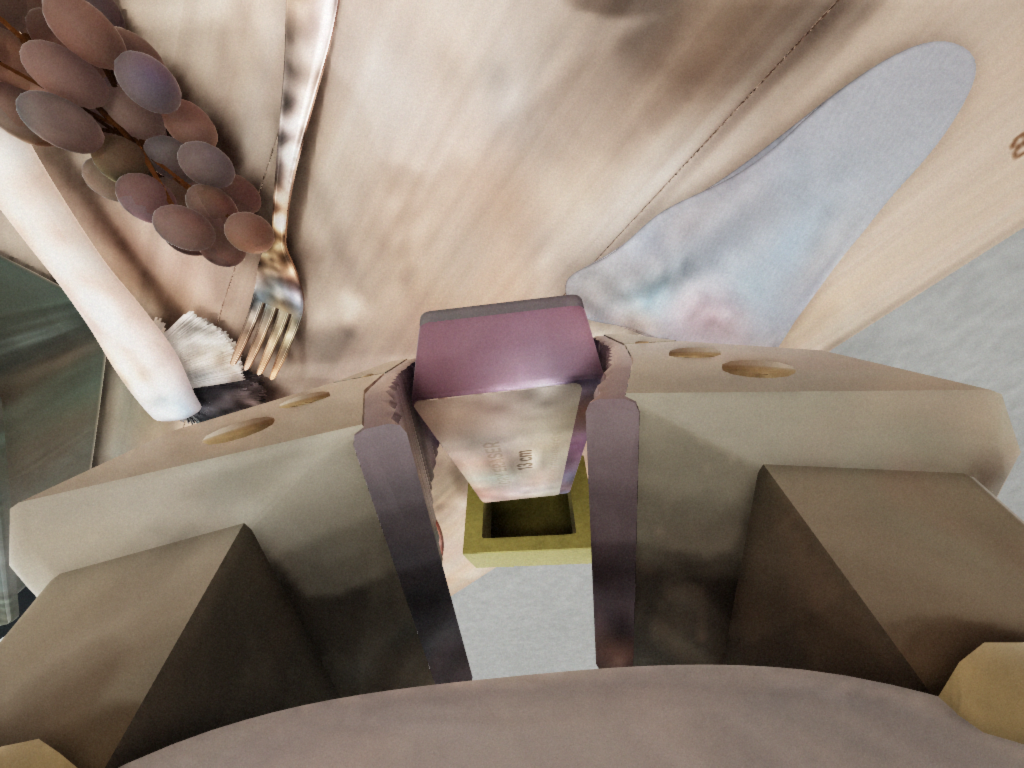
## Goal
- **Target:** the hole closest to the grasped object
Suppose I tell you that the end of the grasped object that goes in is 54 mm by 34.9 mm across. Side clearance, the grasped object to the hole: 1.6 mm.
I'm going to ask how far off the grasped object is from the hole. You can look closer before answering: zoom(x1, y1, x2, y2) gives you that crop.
zoom(330, 300, 710, 680)
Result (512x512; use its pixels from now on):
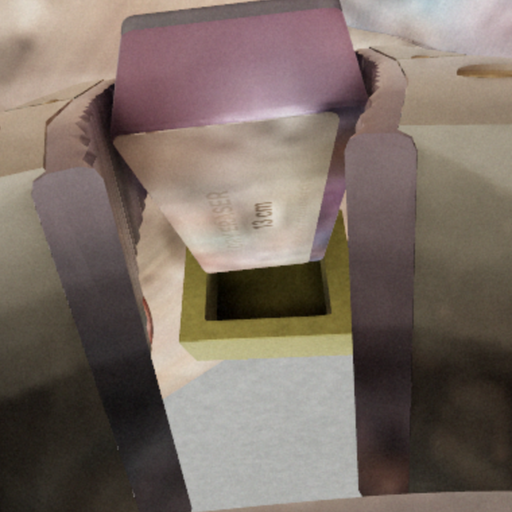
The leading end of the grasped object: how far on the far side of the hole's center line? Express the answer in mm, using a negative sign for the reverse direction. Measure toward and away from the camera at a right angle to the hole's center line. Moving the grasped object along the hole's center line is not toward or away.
16.1
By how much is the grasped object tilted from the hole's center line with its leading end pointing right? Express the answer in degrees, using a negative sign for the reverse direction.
-0.7
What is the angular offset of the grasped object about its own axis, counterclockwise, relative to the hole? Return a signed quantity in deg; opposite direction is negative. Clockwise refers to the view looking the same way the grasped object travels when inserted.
3.3
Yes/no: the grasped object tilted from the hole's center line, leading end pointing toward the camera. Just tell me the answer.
no
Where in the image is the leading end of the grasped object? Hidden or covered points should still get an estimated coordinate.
(260, 230)
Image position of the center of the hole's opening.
(265, 275)
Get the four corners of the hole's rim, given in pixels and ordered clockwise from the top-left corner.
(208, 240), (321, 233), (332, 315), (204, 321)
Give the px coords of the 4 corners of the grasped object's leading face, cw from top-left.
(204, 201), (308, 190), (321, 261), (207, 273)
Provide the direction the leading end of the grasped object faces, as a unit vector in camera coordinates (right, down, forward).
[0.07, 0.53, 0.84]
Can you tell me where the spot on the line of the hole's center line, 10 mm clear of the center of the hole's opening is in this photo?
(264, 267)
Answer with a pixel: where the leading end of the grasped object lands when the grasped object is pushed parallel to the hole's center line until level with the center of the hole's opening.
(262, 242)
